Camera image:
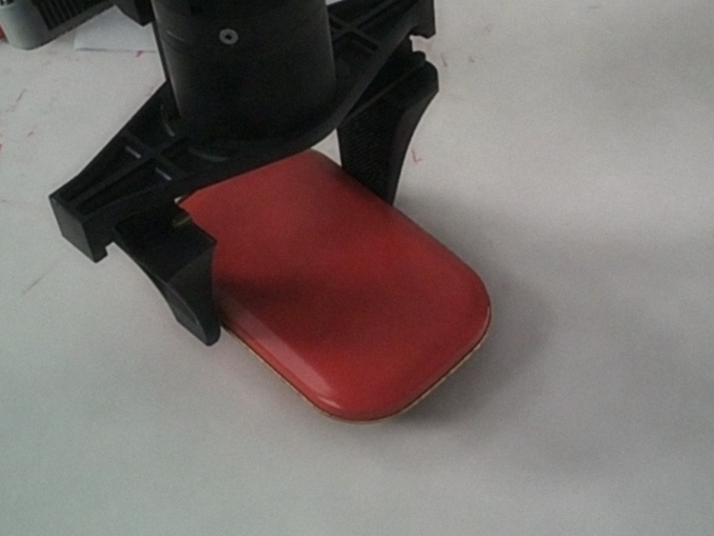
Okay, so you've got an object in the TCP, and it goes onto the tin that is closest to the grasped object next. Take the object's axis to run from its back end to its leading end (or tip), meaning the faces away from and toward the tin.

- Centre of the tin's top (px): (316, 250)
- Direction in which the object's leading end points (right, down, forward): [-0.02, 0.66, 0.75]
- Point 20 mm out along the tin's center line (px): (313, 216)
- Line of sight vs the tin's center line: 43 degrees
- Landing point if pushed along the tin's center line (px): (323, 290)
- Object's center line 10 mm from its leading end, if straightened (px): (321, 261)

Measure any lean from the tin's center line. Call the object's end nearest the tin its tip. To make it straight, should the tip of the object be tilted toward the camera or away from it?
The tip should be tilted 5° toward the camera.

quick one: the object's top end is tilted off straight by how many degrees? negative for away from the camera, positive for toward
+5°

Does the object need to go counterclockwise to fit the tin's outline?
No

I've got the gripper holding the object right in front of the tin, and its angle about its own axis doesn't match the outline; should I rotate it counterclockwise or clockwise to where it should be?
Rotate it 2° clockwise.

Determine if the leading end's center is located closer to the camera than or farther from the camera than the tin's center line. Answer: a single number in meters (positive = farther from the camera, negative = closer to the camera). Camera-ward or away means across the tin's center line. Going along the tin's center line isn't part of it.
-0.0223
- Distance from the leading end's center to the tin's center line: 0.0223 m
